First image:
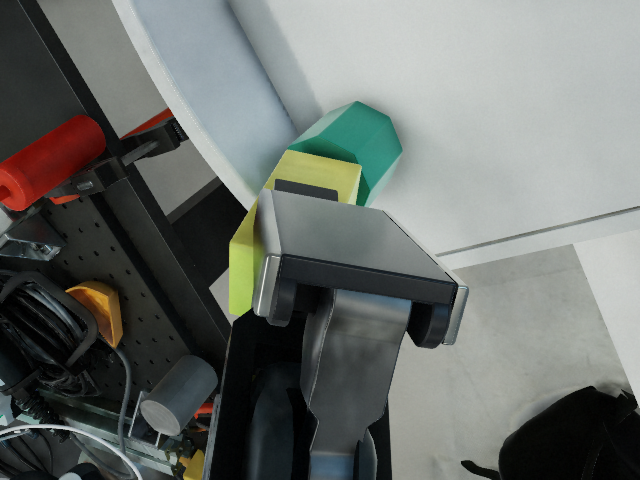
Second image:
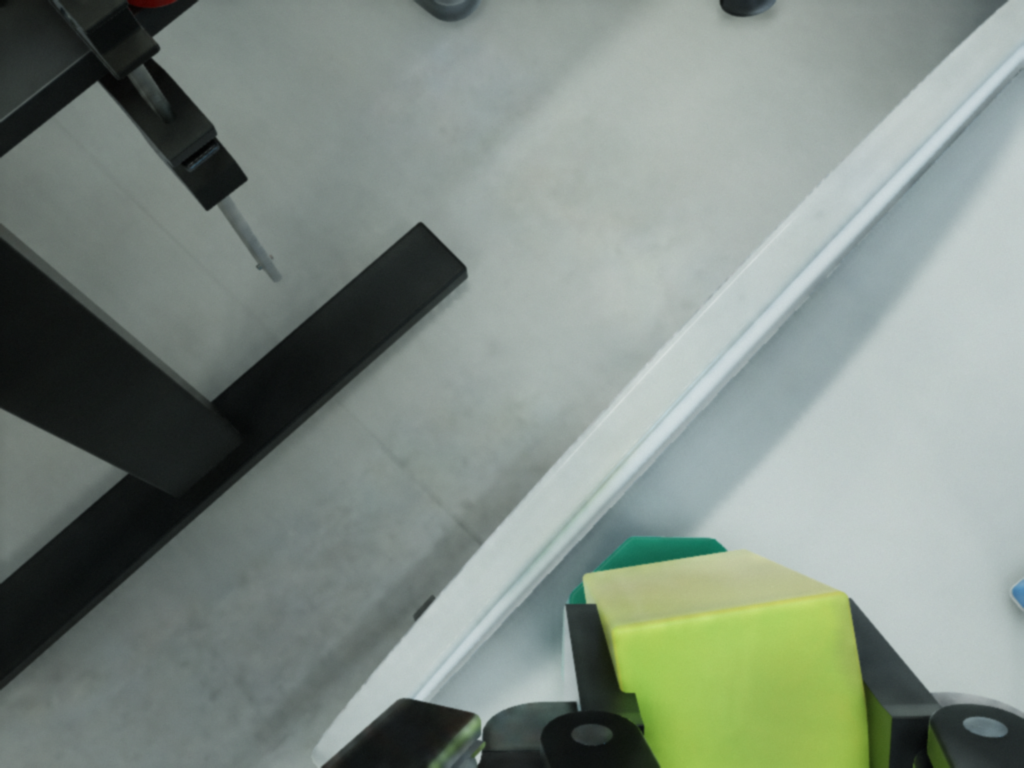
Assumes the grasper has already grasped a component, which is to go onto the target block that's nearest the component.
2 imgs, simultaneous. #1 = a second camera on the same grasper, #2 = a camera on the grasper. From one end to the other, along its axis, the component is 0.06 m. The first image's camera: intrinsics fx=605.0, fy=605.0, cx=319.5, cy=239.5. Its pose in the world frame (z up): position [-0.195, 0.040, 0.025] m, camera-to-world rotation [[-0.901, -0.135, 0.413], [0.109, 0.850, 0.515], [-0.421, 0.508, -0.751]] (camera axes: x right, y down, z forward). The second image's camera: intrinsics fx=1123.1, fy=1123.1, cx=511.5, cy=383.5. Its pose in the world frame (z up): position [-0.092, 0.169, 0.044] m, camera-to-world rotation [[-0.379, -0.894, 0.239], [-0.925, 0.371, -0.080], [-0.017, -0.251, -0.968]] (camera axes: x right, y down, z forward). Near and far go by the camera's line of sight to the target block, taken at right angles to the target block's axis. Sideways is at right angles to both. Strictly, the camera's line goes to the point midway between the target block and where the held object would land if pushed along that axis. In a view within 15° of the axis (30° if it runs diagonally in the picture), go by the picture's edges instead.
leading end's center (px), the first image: (320, 189)
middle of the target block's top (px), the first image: (324, 184)
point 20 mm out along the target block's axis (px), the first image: (301, 208)
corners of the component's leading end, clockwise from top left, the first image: (286, 148), (362, 164), (351, 229), (281, 213)
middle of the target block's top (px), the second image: (673, 641)
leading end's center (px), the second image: (677, 642)
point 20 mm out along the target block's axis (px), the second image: (689, 637)
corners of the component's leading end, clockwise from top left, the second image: (581, 573), (747, 547), (774, 711), (607, 738)
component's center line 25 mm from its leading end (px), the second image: (701, 670)
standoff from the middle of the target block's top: 4.4 mm
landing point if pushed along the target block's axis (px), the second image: (674, 643)
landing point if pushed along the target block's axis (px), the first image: (324, 184)
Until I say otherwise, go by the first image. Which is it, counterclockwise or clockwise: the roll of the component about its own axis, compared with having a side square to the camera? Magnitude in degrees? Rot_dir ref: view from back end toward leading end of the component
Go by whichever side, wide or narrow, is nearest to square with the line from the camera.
15° counterclockwise
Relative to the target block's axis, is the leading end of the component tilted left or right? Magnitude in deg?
10° left
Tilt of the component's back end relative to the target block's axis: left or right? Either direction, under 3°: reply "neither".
right
